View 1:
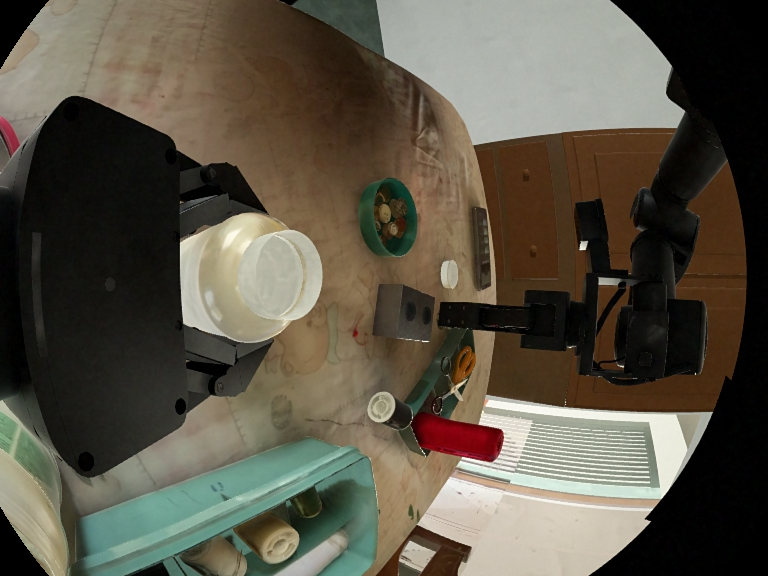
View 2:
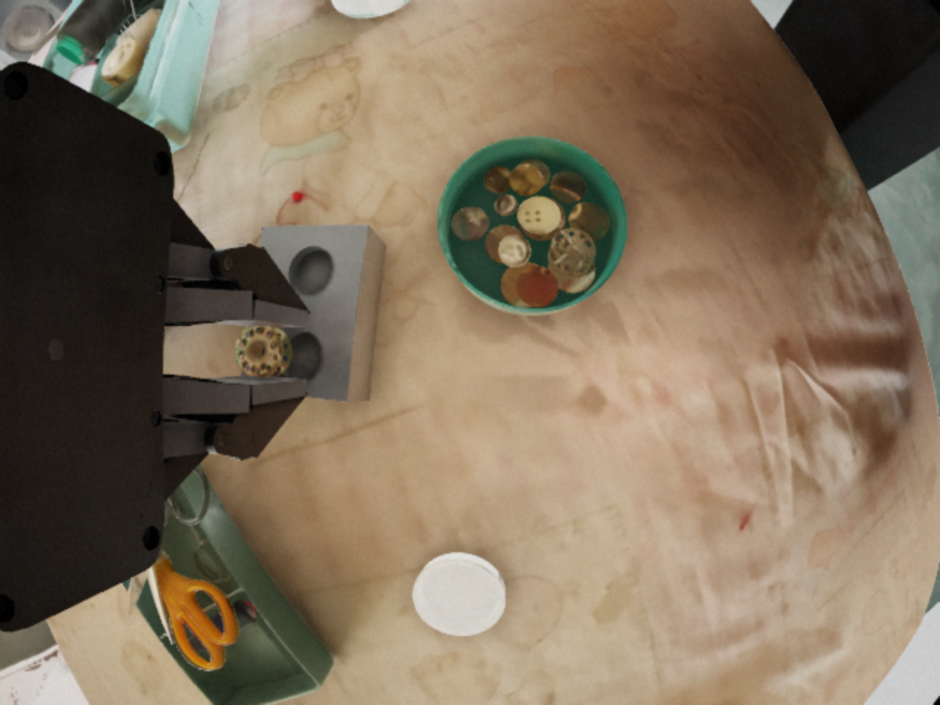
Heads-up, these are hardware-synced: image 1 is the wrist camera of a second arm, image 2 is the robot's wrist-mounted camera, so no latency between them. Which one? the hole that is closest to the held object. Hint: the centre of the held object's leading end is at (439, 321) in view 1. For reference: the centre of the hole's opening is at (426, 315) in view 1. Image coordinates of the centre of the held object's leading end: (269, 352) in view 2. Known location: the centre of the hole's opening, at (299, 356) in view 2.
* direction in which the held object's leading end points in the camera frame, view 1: [-0.85, 0.13, 0.50]
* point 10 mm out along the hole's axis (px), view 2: (288, 354)
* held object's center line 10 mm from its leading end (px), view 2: (259, 352)
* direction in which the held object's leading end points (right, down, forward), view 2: [-0.06, 0.00, 1.00]
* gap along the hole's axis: 1.72 cm
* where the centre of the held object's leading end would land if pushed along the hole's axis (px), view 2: (288, 355)
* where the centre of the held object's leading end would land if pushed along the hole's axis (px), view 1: (426, 320)
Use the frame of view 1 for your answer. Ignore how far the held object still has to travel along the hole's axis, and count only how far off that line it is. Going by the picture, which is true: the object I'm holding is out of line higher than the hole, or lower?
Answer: lower
